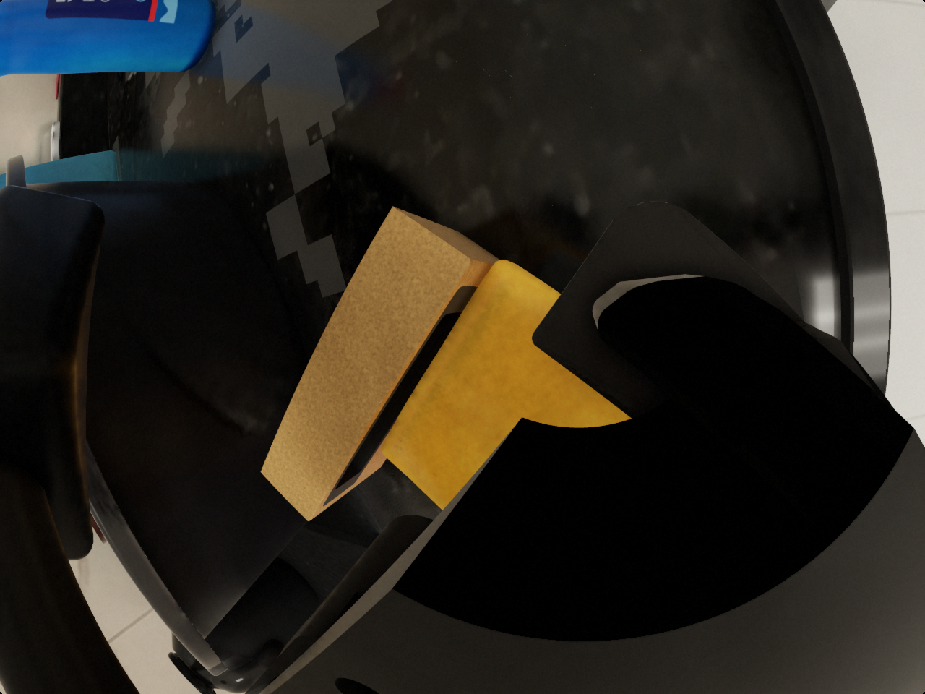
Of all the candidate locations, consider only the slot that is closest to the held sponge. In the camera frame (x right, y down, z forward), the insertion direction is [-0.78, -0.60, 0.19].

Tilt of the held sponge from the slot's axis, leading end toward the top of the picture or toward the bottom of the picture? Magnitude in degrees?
up, 2.1°

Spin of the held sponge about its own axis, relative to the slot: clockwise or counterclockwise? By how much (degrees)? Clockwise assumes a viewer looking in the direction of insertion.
clockwise, 1.1°

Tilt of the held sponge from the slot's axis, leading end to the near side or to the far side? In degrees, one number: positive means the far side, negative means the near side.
9.6

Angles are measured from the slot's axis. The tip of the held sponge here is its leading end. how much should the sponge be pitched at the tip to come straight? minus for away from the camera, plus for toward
+9.6°

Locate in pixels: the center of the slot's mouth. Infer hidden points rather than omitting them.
[394, 408]

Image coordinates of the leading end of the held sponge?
[443, 360]

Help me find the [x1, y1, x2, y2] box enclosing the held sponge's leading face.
[376, 255, 515, 448]

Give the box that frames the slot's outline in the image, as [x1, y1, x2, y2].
[332, 310, 467, 491]

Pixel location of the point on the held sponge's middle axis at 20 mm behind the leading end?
[488, 397]

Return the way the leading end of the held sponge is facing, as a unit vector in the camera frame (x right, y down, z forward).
[-0.73, -0.58, 0.35]

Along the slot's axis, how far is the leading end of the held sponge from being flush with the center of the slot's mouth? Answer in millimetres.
3.1 mm

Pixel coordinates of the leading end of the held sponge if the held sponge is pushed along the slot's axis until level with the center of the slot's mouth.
[436, 354]

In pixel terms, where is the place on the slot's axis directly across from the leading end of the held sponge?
[401, 413]

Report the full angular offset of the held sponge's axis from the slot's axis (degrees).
9.9°
